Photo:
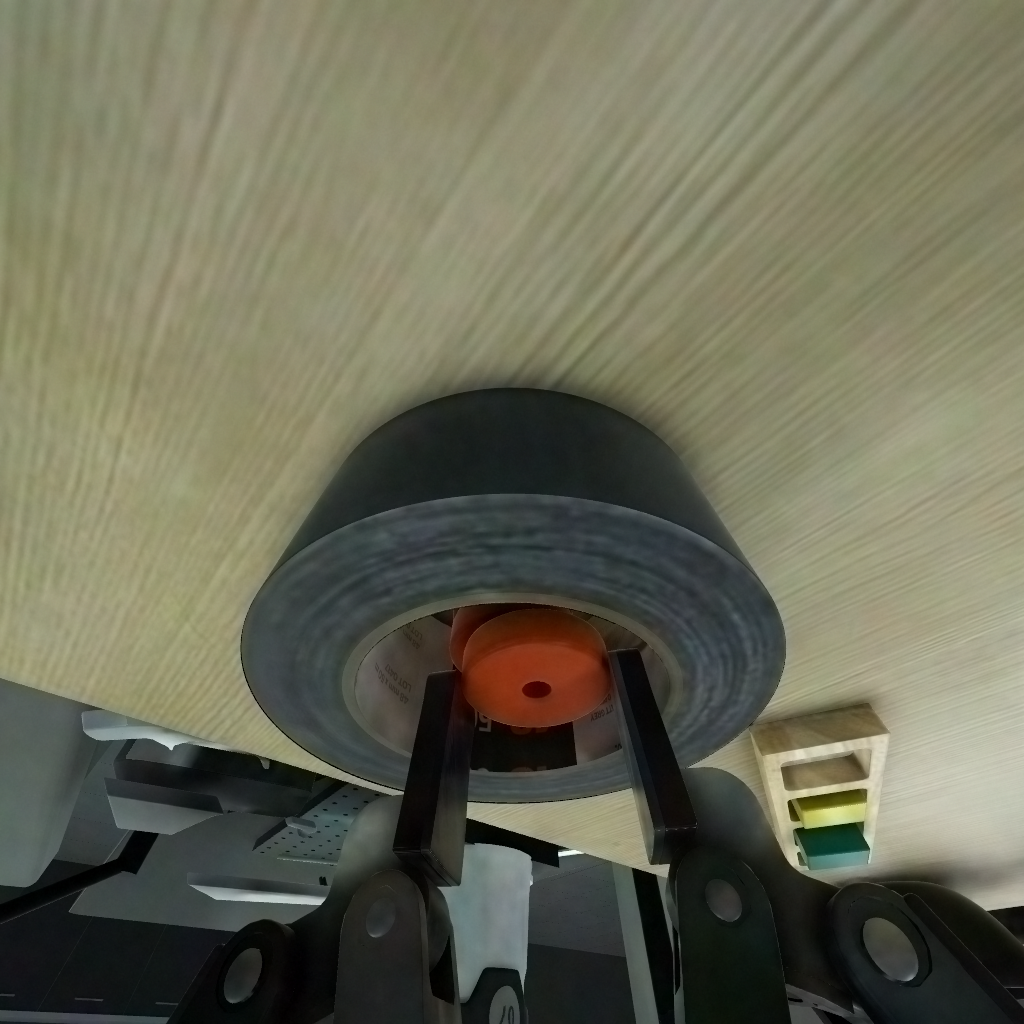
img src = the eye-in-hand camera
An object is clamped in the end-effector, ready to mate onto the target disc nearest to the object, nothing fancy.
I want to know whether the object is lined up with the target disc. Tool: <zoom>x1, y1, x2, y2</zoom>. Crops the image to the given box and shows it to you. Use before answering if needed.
<zoom>390, 530, 670, 810</zoom>
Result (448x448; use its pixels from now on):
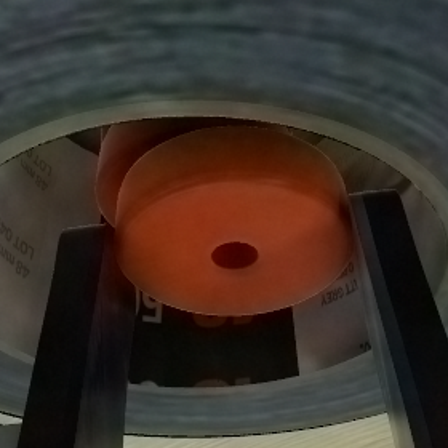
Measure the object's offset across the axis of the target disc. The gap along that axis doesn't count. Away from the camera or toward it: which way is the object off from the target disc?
toward
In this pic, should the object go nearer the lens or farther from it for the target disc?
Farther
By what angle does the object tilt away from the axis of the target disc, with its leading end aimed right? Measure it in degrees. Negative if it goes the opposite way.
-1
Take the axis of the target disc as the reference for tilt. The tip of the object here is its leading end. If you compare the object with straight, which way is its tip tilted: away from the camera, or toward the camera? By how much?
Away from the camera, 2 degrees
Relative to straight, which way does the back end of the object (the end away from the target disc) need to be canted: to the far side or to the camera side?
Far side
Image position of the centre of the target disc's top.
(198, 202)
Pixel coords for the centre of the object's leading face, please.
(231, 198)
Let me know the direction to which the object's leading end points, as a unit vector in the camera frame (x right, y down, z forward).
[-0.01, -0.57, 0.82]
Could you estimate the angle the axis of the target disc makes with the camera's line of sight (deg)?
56 deg
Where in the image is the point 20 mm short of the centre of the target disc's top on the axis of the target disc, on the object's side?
(199, 316)
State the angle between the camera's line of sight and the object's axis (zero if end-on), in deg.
54 deg
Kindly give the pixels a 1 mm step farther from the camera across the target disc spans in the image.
3.3
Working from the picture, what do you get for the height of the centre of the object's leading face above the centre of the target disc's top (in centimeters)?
0.46 cm
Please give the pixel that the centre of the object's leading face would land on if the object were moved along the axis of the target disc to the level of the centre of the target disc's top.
(229, 174)
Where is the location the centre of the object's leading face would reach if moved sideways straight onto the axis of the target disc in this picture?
(198, 226)
